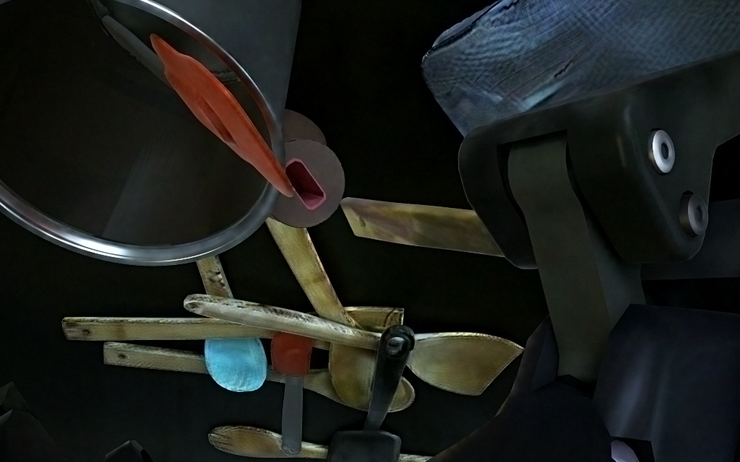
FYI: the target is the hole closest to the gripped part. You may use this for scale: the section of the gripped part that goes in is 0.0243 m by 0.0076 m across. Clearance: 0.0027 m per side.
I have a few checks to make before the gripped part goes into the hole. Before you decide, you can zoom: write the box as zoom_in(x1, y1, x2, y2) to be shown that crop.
zoom_in(230, 90, 440, 300)
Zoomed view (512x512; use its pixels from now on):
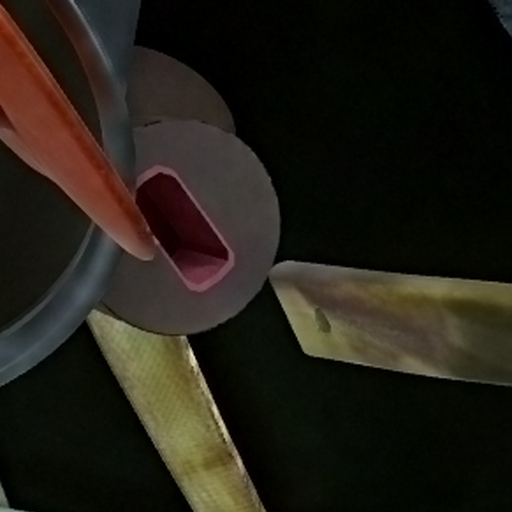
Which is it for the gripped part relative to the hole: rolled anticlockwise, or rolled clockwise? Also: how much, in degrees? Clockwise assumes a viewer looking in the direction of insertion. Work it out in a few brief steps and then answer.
Across its leading end, its midline runs from (273, 264) to (314, 350)
Matched to the hole, that would run from (266, 269) to (321, 345)
So it's rolled about 11° clockwise
=> 11° clockwise
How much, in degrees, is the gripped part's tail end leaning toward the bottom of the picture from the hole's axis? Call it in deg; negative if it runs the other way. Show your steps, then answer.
Leading end at (294, 307)
50 mm back along its center line: (389, 318)
If it were straight, that would be at (387, 337)
The difference has a component of 18.7 px toward the top of the picture
At about 4.69 px/mm, that's 18.7 / 4.69 = 4.0 mm
Its tail end leans asin(4.0 / 50) = 5° that way, so its leading end points toward the bottom of the picture
=> -5
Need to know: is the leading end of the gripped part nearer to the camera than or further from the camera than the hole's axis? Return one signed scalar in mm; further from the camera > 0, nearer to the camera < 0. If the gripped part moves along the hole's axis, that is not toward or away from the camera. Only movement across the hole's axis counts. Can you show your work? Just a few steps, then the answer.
Leading end at (294, 307), hole at (180, 228)
Gap along the axis ≈ 22.4 mm
Pushed straight in, it lands at (259, 296)
Its miss has a component of 94.1 px further from the camera
Scale that way ≈ 3.74 px/mm
Offset = 94.1 / 3.74 = 25.2 mm
=> 25.2
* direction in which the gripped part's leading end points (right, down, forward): [-0.43, -0.07, 0.90]
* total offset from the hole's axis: 27.4 mm
